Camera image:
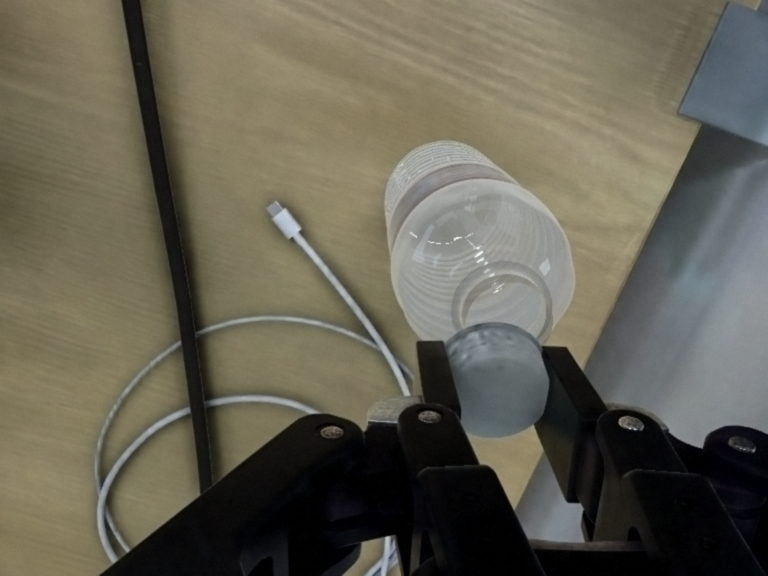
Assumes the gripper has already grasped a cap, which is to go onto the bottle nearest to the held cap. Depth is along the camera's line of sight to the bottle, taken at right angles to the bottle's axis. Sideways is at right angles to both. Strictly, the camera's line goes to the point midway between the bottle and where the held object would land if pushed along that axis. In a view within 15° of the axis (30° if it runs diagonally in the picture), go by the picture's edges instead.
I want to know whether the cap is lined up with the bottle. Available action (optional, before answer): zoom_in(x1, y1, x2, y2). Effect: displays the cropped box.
zoom_in(350, 200, 620, 470)
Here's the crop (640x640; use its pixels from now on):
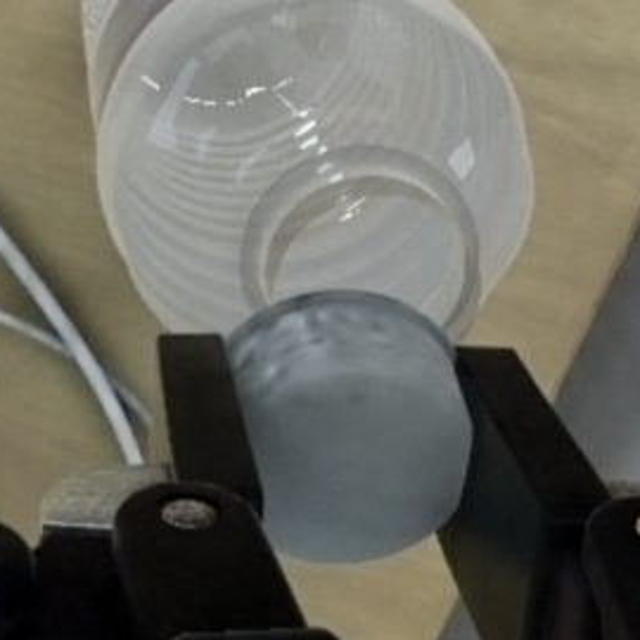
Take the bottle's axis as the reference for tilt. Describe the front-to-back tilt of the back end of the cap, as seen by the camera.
Leaning away from the camera
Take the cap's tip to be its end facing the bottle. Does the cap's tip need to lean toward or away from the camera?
It needs to lean away from the camera.
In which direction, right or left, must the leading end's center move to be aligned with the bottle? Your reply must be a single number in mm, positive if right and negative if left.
+9.8
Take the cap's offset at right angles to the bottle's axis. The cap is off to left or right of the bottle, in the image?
Left
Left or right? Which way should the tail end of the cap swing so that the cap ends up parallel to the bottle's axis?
Right
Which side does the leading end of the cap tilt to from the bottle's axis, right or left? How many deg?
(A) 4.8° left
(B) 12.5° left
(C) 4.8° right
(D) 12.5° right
C
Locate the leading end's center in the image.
(330, 400)
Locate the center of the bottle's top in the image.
(364, 271)
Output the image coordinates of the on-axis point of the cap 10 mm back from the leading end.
(344, 458)
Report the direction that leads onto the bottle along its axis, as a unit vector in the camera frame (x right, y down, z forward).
[-0.02, -0.32, 0.95]
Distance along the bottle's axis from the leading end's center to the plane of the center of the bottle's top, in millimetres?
28.7 mm
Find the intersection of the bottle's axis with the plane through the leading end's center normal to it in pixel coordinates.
(416, 368)
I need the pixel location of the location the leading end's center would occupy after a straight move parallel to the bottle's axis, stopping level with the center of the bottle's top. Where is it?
(291, 299)
